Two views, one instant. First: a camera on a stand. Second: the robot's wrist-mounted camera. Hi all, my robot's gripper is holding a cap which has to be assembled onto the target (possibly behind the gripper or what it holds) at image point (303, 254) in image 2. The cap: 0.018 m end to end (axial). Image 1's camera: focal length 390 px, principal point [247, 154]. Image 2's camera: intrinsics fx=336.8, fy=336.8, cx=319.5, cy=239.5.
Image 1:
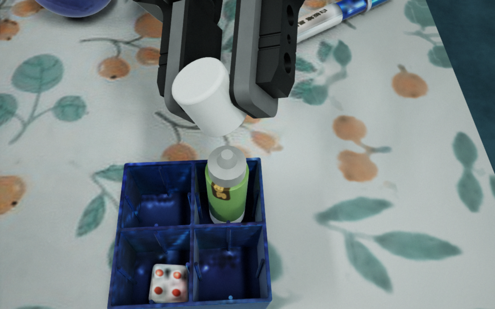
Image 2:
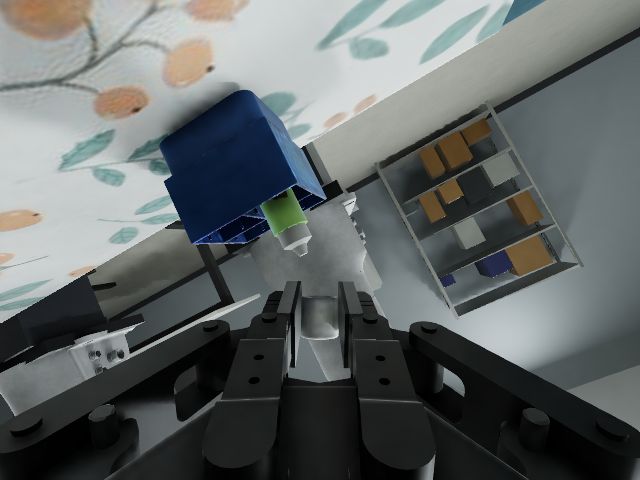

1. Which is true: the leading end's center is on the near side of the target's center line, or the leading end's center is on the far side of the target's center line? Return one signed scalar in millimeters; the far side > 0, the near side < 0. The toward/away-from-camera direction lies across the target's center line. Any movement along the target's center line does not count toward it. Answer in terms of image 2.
-2.8

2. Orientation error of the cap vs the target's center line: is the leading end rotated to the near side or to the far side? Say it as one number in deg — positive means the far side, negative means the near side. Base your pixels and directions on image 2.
-1

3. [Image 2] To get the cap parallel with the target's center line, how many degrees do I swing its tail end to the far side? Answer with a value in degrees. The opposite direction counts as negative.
-1
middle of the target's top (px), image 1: [227, 154]
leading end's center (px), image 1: [223, 115]
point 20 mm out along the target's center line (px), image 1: [227, 125]
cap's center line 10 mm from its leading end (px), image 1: [209, 96]
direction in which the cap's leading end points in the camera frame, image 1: [0.40, 0.52, 0.76]
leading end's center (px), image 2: [319, 296]
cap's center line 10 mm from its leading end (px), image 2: [319, 318]
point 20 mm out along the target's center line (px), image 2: [321, 291]
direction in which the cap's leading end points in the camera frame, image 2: [0.01, -0.99, 0.11]
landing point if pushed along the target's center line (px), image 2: [299, 255]
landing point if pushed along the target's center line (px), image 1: [224, 147]
